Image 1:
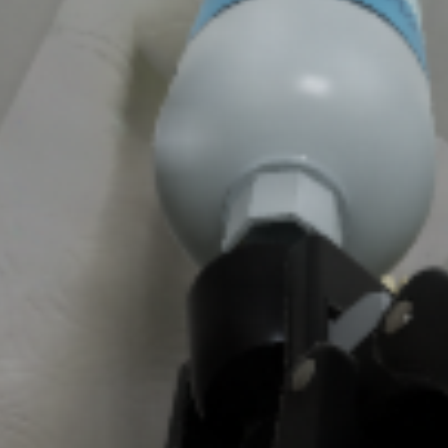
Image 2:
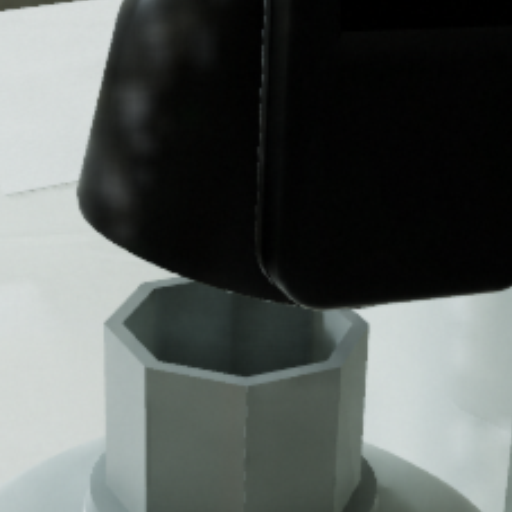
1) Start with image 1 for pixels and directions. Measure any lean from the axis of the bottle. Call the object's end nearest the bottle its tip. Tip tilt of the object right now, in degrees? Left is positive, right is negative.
+14°
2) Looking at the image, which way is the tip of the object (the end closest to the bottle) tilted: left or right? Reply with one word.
left
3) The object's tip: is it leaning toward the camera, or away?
toward
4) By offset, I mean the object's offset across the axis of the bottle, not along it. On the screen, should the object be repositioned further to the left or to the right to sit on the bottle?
It should be repositioned further to the right.
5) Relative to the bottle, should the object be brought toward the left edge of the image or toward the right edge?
It should be brought toward the right edge.
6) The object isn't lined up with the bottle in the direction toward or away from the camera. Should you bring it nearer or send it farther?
Nearer
